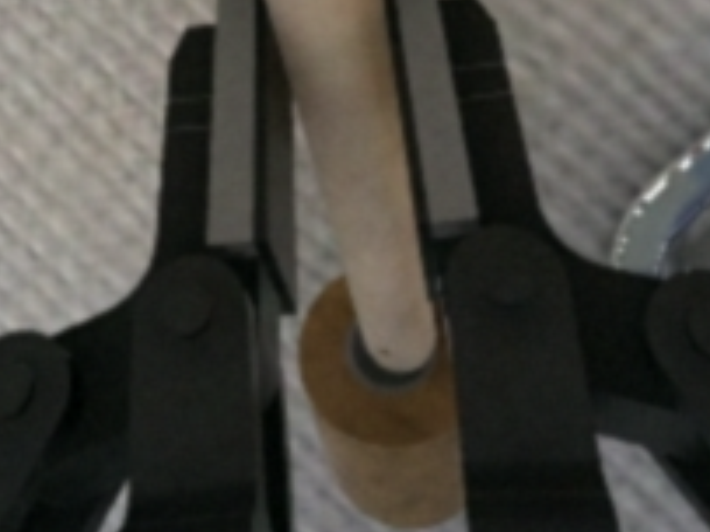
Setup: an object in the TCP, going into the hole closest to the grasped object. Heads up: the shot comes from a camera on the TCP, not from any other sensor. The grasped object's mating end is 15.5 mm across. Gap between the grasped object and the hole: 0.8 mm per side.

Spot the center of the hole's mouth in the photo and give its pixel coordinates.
(390, 346)
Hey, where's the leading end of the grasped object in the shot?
(400, 336)
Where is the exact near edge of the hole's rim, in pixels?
(398, 386)
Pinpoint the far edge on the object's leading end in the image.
(393, 301)
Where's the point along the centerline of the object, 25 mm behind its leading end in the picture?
(390, 292)
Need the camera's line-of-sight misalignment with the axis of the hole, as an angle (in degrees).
27
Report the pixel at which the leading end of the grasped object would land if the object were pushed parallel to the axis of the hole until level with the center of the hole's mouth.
(401, 344)
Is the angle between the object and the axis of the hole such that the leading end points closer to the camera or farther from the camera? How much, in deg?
9° farther
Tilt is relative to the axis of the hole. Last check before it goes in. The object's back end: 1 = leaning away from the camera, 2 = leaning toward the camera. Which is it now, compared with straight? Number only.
2
